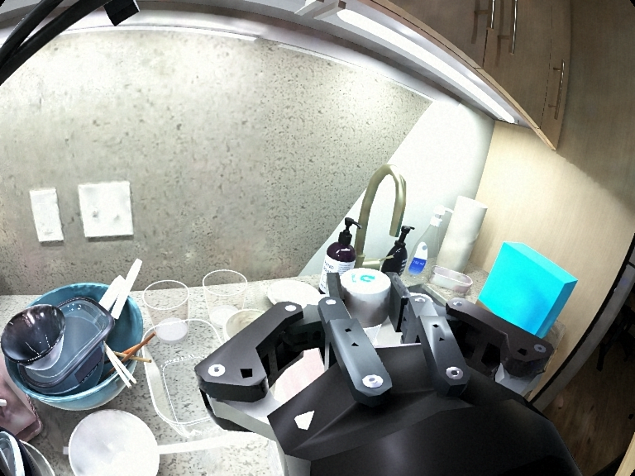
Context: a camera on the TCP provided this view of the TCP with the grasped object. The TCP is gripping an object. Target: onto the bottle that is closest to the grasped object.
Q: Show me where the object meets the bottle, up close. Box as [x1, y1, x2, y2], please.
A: [320, 260, 420, 360]
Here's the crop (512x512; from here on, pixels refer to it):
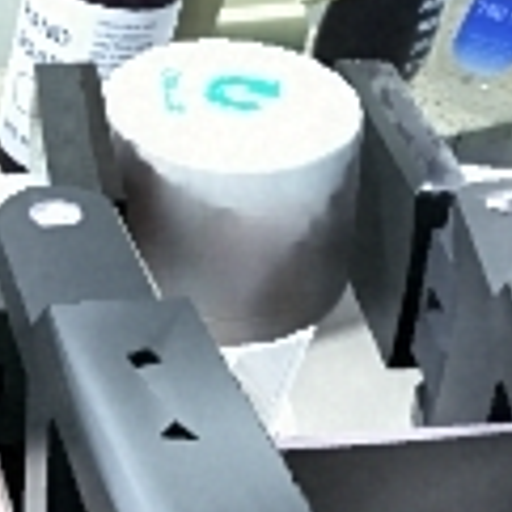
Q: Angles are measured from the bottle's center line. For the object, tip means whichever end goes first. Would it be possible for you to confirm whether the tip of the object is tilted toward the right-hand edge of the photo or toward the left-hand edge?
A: It is tilted toward the right-hand edge.
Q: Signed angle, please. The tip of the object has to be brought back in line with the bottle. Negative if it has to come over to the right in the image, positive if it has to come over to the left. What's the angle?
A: 9.4°
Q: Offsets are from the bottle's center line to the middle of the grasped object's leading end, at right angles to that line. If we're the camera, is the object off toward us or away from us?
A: toward us
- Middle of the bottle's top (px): (223, 278)
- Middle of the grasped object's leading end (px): (214, 264)
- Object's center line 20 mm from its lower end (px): (231, 122)
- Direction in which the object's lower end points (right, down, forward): [-0.02, 0.93, 0.36]
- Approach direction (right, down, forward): [-0.17, 0.90, 0.39]
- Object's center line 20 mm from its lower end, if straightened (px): (259, 128)
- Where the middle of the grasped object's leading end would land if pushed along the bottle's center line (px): (207, 285)
